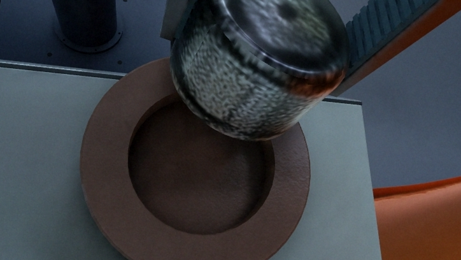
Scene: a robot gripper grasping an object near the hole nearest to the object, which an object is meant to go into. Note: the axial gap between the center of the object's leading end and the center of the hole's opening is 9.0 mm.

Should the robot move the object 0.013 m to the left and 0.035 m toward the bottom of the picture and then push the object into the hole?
Not yet. Swing the object's back end 9 deg to the left and 11 deg toward the bottom of the picture, pivoting on its bottom. Then make that move, and slide it straight in.
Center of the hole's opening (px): (205, 157)
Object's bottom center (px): (238, 78)
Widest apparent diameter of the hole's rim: 150 px
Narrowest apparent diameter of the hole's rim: 143 px
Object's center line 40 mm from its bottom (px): (286, 12)
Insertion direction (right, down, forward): [-0.27, 0.30, 0.92]
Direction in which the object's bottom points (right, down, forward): [-0.41, 0.46, 0.79]
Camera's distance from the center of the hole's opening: 15.3 cm
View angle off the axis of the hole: 18 deg
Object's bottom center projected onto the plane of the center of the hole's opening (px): (233, 87)
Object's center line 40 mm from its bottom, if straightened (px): (271, 26)
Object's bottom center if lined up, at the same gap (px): (209, 152)
